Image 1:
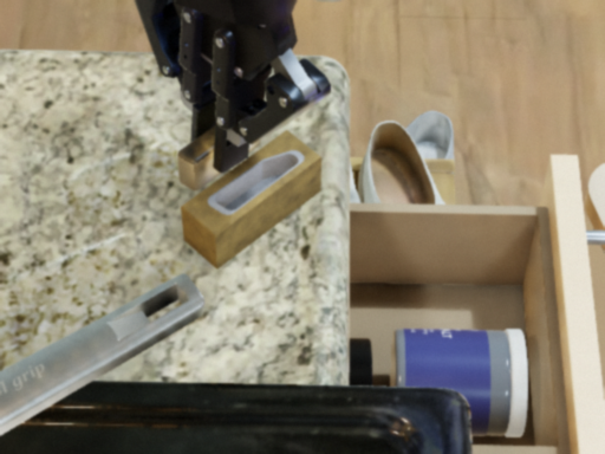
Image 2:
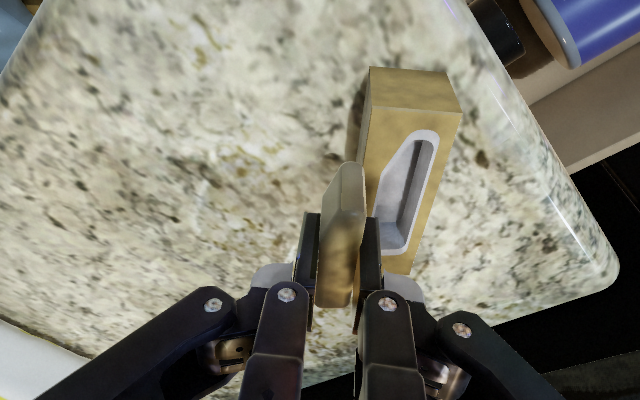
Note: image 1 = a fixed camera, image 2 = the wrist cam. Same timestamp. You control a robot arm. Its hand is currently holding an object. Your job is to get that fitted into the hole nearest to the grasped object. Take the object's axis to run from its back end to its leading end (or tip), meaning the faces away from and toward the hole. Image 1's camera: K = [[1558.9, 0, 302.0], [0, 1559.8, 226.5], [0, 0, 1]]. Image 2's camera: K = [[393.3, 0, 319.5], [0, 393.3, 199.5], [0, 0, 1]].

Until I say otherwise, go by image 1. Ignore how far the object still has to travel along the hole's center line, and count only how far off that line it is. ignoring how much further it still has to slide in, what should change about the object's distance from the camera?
make it closer
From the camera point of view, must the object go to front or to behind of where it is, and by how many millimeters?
To front, 11.8 mm
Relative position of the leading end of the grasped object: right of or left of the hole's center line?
left
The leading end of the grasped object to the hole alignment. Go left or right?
right
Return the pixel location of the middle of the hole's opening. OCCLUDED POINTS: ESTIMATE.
(256, 179)
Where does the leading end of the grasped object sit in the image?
(220, 162)
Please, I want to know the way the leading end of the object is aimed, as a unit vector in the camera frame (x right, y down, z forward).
[0.00, 0.59, 0.80]
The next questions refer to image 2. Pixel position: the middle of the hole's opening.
(397, 201)
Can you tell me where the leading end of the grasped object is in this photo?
(337, 214)
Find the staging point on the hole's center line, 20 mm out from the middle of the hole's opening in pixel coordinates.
(401, 239)
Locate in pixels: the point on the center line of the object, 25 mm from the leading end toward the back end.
(335, 264)
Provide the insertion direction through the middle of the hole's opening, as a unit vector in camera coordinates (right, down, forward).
[0.07, -0.66, 0.75]
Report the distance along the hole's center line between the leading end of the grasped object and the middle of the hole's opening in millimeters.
1.9 mm
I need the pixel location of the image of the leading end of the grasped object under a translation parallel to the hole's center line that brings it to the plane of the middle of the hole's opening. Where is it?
(337, 211)
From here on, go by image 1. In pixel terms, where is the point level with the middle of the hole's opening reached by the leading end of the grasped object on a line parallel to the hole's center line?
(220, 164)
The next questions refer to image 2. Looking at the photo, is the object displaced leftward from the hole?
Yes
